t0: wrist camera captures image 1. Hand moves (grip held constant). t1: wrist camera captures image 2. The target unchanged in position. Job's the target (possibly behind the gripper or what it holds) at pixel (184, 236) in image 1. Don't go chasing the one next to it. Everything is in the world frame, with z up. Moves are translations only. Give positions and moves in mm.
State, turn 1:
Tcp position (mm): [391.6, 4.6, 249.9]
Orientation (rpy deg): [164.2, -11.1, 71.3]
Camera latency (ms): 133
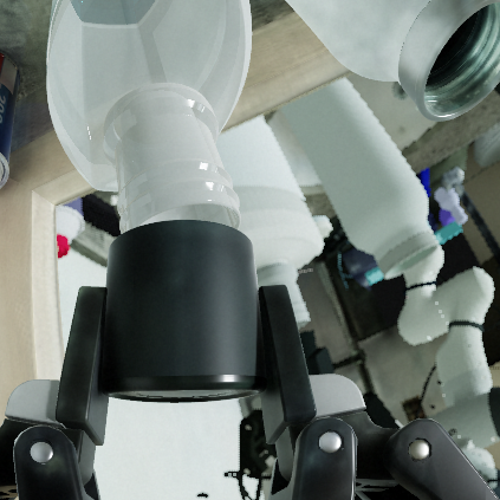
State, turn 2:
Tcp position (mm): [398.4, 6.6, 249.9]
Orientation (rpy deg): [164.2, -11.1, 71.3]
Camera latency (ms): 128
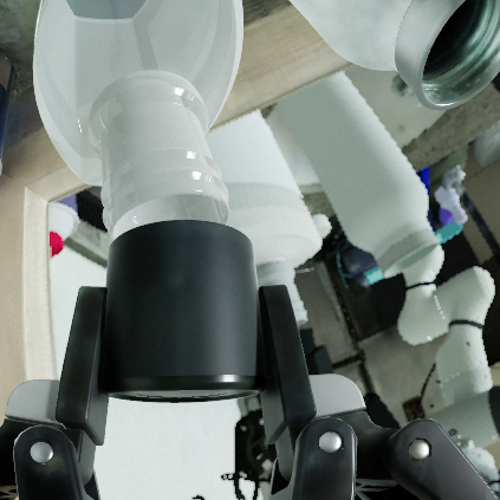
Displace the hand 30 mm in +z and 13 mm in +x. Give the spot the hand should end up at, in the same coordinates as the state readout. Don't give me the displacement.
[411.4, 6.6, 279.9]

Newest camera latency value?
128 ms
